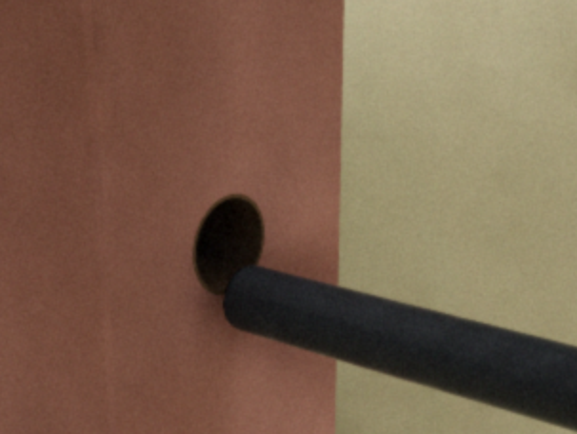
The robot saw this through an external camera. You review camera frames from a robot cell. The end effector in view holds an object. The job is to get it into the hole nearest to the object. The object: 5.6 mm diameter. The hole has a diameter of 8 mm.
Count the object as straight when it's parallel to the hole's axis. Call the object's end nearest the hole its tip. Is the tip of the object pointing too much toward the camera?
Yes
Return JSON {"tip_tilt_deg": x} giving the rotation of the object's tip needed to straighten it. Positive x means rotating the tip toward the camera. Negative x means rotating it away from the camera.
{"tip_tilt_deg": -3}
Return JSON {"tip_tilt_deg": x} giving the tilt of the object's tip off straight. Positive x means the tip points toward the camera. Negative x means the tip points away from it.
{"tip_tilt_deg": 3}
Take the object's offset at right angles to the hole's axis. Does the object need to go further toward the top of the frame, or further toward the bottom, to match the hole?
Further toward the top
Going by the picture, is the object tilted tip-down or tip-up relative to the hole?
tip-down
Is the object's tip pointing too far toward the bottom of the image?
Yes
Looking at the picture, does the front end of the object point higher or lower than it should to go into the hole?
lower
